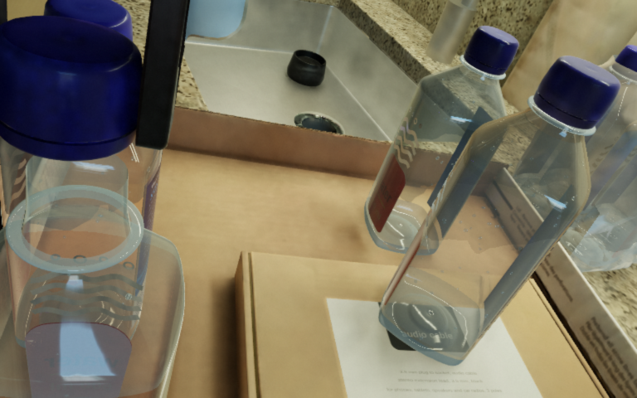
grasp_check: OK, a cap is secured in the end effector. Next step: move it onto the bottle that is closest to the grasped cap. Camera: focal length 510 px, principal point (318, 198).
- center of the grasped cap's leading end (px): (69, 128)
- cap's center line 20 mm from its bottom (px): (70, 47)
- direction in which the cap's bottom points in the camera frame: [-0.28, 0.80, 0.53]
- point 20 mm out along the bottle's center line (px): (79, 99)
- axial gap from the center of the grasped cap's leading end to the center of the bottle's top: 9.7 mm
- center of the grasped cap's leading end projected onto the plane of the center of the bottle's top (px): (69, 160)
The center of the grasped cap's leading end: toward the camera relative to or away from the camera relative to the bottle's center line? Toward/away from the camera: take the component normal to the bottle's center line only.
away
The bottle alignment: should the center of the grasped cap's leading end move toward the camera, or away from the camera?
toward
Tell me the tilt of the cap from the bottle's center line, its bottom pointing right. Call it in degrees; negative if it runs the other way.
-1
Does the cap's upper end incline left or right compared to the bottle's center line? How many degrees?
right, 1°
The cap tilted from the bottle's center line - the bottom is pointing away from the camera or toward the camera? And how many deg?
toward, 4°
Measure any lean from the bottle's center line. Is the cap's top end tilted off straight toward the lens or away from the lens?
Away from the lens, 4 degrees.
